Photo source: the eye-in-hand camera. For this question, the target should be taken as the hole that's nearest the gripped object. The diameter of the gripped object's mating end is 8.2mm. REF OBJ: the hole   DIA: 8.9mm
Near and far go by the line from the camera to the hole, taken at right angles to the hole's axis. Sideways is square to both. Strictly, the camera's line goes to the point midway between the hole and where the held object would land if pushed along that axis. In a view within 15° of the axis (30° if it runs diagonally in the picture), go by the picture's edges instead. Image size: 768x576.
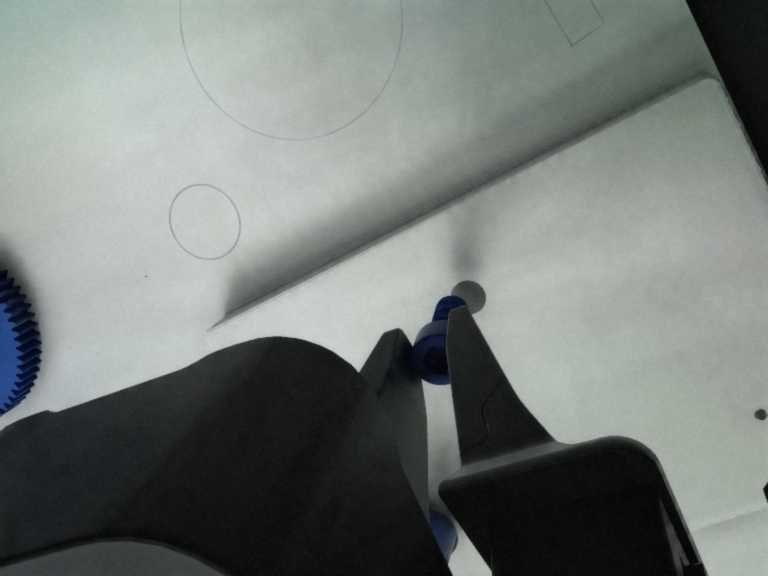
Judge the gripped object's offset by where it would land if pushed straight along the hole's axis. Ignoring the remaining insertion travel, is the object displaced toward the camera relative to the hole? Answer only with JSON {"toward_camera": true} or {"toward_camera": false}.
{"toward_camera": false}

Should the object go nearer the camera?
Yes

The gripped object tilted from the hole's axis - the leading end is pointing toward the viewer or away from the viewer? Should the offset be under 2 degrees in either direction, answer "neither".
toward

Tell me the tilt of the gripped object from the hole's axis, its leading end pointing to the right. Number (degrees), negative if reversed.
-5

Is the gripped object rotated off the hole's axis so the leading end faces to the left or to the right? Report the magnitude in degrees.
5 degrees left
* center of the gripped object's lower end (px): (452, 309)
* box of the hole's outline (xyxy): [451, 280, 485, 313]
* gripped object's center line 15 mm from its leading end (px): (445, 334)
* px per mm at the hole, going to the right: 3.9
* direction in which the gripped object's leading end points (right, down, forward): [0.18, -0.36, 0.91]
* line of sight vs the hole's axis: 20 degrees
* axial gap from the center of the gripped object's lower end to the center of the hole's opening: 8.3 mm
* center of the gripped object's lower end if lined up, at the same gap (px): (463, 307)
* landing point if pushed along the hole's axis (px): (457, 299)
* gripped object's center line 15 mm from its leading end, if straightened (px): (441, 329)
